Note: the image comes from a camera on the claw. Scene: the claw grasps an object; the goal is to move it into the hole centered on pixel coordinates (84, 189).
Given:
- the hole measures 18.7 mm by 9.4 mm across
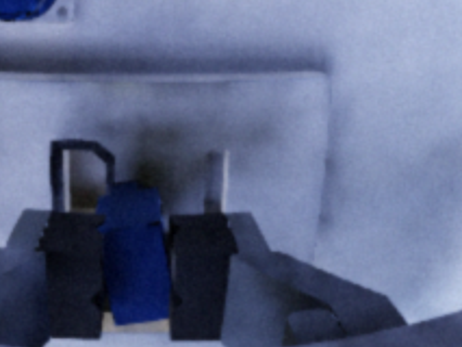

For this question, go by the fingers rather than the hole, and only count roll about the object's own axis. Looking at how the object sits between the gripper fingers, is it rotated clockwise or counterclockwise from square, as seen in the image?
Counterclockwise

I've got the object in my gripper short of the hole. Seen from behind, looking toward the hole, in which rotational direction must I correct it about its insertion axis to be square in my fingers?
Clockwise

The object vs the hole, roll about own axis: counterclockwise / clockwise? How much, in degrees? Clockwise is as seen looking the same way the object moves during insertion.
Counterclockwise, 10°

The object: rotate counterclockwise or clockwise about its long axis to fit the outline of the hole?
Clockwise

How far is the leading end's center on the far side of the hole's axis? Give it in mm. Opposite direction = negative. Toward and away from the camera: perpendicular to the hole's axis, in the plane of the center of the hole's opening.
4

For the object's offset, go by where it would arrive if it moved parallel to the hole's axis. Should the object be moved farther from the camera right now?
No

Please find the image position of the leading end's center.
(137, 216)

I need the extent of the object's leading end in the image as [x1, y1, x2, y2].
[112, 179, 160, 251]

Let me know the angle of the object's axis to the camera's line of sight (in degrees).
25°

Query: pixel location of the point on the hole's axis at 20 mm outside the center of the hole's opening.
(74, 232)

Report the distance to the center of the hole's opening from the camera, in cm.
11.0 cm

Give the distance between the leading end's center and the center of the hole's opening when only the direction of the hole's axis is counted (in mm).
2 mm

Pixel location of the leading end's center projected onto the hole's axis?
(83, 193)

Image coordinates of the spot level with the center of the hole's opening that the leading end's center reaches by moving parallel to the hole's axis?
(137, 212)

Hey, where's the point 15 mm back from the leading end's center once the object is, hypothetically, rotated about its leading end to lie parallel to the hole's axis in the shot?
(138, 250)
